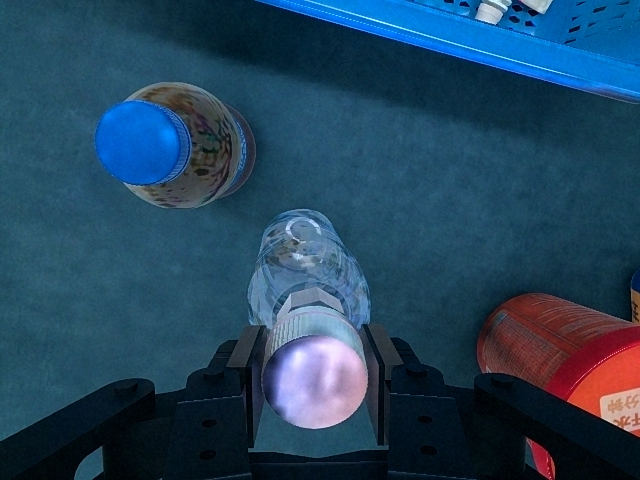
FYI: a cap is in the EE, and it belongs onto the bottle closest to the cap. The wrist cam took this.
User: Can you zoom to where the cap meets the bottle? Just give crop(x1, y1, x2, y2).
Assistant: crop(220, 250, 380, 410)
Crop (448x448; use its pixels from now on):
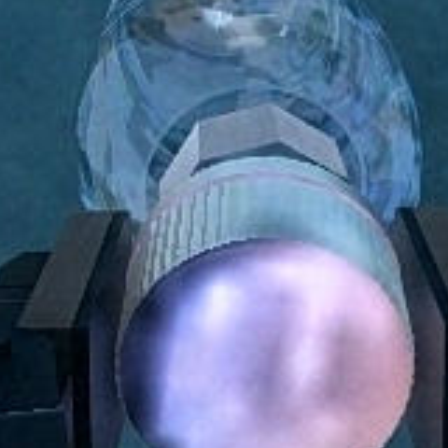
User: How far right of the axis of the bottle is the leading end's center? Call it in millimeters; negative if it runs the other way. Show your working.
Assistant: Leading end at (264, 282), bottle at (262, 242)
Gap along the axis ≈ 9.9 mm
Pushed straight on, it lands at (259, 249)
Its miss has a component of 4.2 px left
Scale that way ≈ 7.89 px/mm
Offset = 4.2 / 7.89 = 0.5 mm
=> -0.5
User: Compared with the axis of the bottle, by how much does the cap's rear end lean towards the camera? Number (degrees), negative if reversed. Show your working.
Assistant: Leading end at (264, 282)
20 mm back along its center line: (265, 374)
If it were straight, that would be at (275, 364)
The difference has a component of 9.0 px away from the camera
At about 8.89 px/mm, that's 9.0 / 8.89 = 1.0 mm
Its rear end leans asin(1.0 / 20) = 3° that way, so its leading end points towards the camera
=> -3
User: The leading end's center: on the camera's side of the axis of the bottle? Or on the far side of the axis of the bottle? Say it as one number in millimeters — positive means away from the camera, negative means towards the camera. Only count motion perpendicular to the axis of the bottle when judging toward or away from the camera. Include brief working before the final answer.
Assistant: Leading end at (264, 282), bottle at (262, 242)
Gap along the axis ≈ 9.9 mm
Pushed straight on, it lands at (259, 249)
Its miss has a component of 6.0 px away from the camera
Scale that way ≈ 7.41 px/mm
Offset = 6.0 / 7.41 = 0.8 mm
=> 0.8
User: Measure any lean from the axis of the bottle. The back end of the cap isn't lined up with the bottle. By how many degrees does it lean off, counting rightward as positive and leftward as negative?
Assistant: -3°
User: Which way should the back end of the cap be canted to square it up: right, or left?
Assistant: It should be canted right.
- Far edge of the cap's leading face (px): (281, 401)
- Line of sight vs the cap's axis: 28 degrees
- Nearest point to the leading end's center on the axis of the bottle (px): (267, 275)
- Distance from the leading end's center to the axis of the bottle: 1.0 mm
